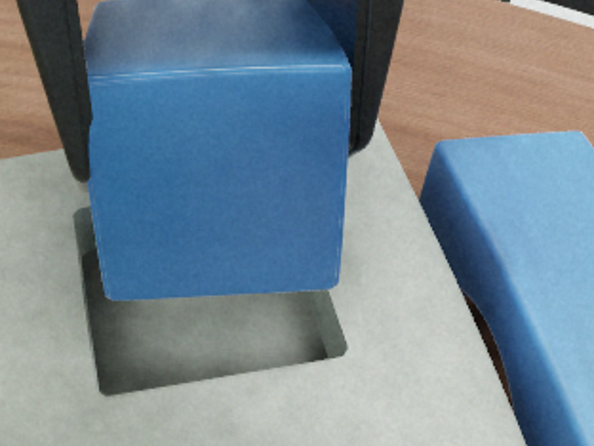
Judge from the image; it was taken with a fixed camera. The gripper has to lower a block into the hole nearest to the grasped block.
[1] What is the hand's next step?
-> Swing the block's back end 3 degrees right and 15 degrees towards the camera, pivoting on its bottom. Roll it 9 degrees counterclockwise, as seen from its back end. Move the block 2 mm left and 3 mm towards the camera. Then slide it straight in.

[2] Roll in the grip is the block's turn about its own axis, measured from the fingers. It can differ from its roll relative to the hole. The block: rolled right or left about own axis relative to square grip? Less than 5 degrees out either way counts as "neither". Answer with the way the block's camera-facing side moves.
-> Left

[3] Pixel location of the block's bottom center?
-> [217, 233]

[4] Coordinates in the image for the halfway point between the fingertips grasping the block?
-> [230, 165]

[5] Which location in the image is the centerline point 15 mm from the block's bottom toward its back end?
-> [213, 133]

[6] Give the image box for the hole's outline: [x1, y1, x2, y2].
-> [71, 178, 350, 397]

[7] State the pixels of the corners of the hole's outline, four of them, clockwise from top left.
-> [71, 209], [287, 178], [350, 355], [97, 397]

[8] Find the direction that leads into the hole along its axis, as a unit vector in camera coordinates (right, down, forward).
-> [0.02, 0.54, 0.84]

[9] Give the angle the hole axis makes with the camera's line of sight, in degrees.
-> 38

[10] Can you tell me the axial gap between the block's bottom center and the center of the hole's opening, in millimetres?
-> 5

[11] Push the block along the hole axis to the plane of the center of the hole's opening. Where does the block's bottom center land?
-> [217, 259]

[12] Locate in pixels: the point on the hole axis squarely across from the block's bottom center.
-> [201, 250]
